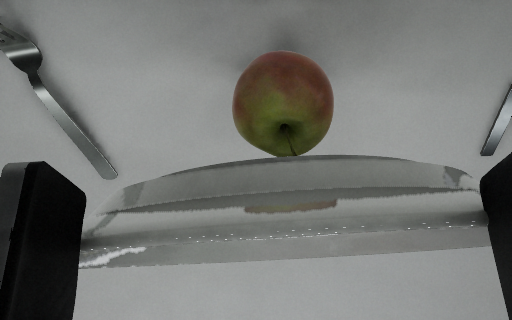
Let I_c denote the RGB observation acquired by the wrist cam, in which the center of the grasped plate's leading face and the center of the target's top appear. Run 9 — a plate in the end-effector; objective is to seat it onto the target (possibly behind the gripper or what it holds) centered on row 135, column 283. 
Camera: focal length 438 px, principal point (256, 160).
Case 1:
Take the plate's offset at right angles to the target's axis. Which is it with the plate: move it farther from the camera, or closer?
Move it farther from the camera, 22 mm.
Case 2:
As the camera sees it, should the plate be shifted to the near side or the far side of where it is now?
the far side
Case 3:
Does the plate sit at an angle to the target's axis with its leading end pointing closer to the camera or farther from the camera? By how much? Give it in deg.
closer, 30 deg
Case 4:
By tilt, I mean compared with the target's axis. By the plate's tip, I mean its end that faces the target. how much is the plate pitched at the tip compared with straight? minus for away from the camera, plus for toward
+30°
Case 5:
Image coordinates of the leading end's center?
(283, 190)
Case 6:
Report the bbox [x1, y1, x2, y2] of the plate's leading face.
[134, 154, 436, 210]
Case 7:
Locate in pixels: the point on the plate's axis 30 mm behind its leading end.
(287, 253)
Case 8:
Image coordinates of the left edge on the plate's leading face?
(142, 200)
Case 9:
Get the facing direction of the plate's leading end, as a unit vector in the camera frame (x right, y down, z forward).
[-0.05, -0.97, 0.24]
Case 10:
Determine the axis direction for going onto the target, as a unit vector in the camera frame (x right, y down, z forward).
[-0.02, -0.73, 0.69]
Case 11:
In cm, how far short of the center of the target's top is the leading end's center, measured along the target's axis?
6.2 cm
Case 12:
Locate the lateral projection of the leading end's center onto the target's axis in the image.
(290, 217)
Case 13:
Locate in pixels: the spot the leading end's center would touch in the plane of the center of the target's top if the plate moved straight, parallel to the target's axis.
(277, 108)
